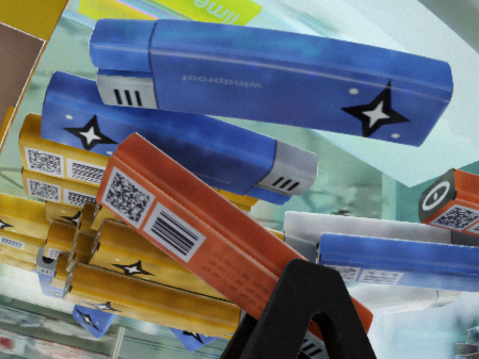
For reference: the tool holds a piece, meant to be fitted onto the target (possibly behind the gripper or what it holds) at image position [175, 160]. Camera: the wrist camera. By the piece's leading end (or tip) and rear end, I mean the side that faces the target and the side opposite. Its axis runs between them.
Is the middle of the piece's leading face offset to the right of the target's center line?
yes
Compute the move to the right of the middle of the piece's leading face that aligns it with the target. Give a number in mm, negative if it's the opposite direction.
-23
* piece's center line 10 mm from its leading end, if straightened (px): [238, 275]
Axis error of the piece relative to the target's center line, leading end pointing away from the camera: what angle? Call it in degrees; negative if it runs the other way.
20
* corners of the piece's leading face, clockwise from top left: [137, 128], [378, 309], [330, 337], [117, 178]
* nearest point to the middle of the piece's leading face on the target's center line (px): [161, 225]
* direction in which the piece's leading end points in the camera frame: [0.44, -0.66, 0.61]
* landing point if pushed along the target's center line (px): [251, 175]
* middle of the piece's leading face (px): [242, 241]
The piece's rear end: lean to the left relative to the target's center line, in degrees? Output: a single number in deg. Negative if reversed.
21
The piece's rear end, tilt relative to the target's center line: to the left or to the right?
left
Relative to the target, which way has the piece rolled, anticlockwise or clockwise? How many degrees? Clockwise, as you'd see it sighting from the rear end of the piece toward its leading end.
anticlockwise, 2°
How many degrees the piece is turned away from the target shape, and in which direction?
2° counterclockwise
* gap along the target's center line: 21 mm
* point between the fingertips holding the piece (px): [293, 286]
